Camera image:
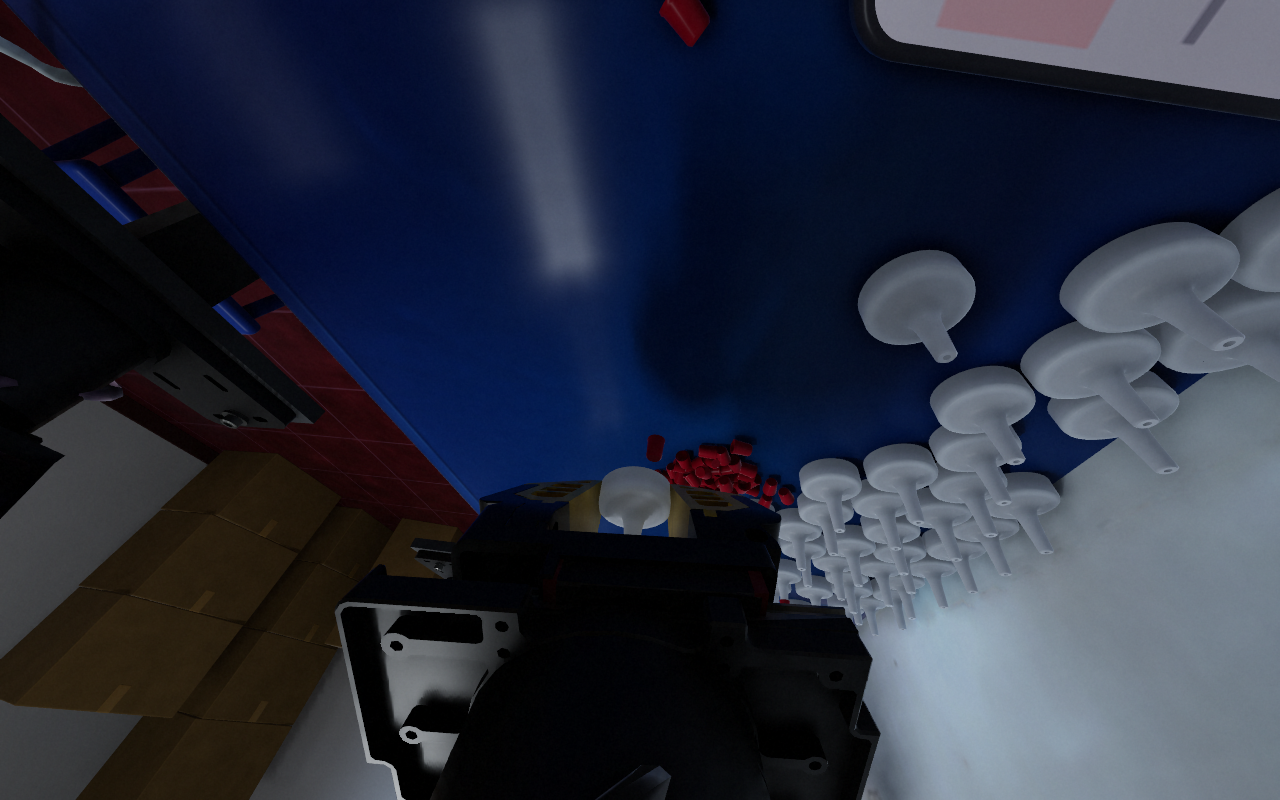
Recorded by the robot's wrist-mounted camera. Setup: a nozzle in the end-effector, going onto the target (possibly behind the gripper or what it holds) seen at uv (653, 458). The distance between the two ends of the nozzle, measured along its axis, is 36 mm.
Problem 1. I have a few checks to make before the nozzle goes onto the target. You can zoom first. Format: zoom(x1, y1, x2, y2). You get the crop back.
zoom(570, 410, 720, 560)
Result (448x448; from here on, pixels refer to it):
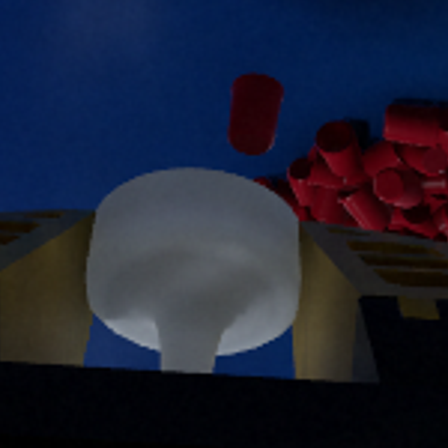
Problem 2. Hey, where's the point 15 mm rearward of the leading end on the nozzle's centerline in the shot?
(190, 323)
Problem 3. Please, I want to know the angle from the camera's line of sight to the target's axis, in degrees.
57
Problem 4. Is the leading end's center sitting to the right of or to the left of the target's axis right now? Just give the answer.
Left
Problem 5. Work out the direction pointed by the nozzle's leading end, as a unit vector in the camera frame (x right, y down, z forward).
[0.06, -0.65, 0.76]
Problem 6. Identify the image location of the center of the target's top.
(249, 144)
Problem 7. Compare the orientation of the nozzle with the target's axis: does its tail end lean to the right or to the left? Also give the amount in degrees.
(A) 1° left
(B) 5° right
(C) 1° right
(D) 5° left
B
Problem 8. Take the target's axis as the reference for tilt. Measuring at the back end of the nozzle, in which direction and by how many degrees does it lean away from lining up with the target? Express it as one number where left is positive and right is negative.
-5°
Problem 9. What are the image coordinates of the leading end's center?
(197, 236)
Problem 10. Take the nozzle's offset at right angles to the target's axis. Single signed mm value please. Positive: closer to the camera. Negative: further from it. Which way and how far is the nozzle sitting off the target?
-9.6
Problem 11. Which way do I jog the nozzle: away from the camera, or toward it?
toward
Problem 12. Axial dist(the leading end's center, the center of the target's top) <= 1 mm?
No
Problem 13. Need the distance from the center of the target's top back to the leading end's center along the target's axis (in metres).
0.0115
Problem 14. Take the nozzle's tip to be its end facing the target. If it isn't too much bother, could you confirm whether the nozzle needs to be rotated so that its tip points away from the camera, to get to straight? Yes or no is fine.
No
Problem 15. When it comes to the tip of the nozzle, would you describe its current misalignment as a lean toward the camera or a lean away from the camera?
Away
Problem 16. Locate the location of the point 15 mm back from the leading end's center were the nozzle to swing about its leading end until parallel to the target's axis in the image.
(180, 329)
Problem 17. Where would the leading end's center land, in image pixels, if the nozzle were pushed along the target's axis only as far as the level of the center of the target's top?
(209, 171)
